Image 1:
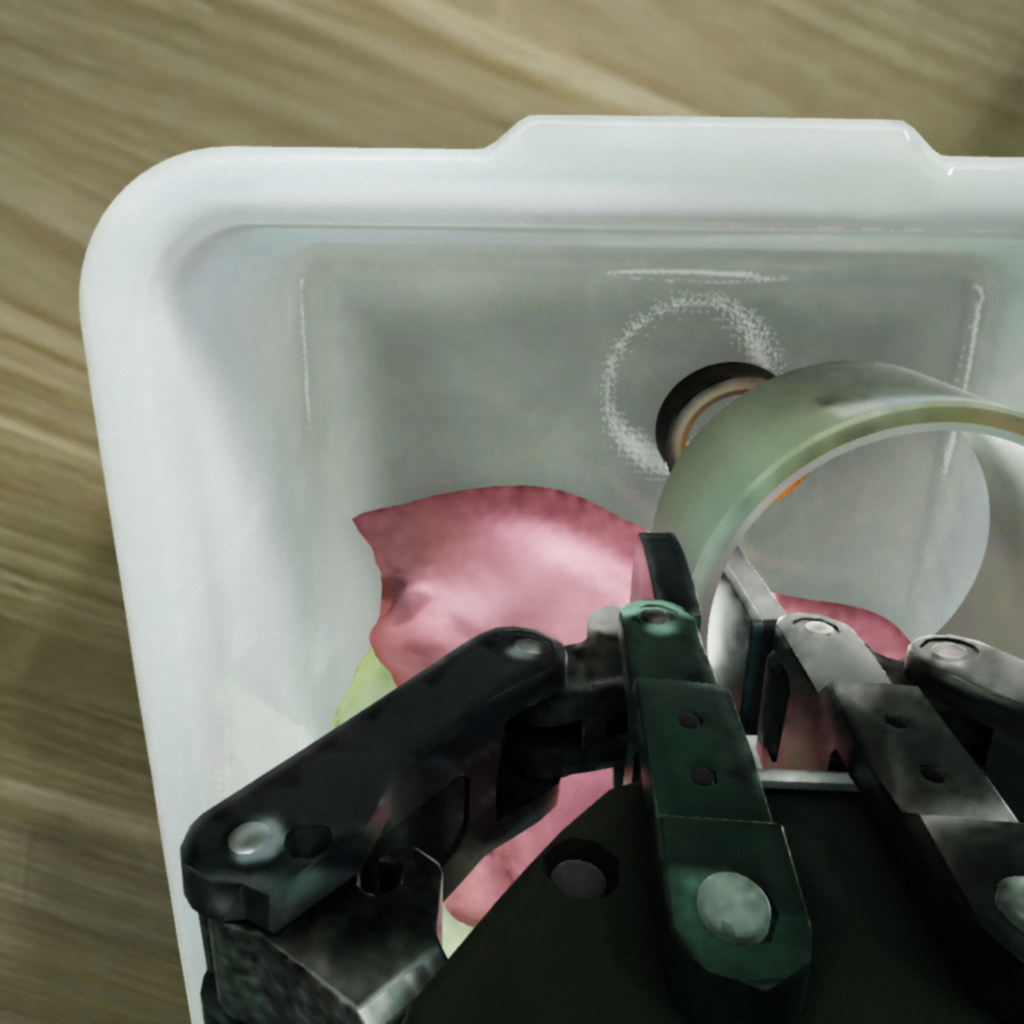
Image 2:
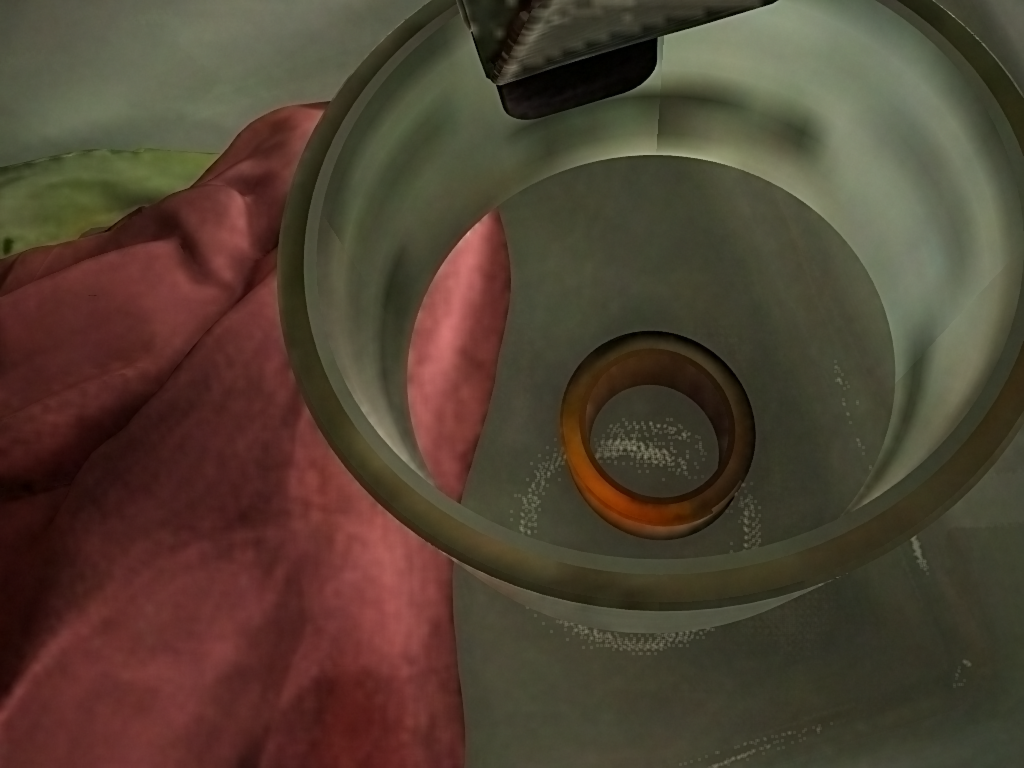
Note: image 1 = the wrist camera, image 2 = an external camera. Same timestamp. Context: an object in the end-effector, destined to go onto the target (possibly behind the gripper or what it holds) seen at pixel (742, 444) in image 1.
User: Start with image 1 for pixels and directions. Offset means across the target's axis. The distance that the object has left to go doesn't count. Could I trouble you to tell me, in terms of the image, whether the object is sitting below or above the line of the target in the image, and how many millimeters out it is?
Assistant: Below, 6.4 mm
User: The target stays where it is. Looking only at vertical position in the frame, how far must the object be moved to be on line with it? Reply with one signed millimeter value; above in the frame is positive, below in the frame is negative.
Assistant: +6.4 mm
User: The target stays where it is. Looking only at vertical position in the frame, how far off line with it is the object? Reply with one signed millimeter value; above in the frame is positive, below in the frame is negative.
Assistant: -6.4 mm
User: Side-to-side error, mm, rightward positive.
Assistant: 5.5 mm
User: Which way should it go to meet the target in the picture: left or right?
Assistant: Left
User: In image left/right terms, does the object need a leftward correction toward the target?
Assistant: Yes
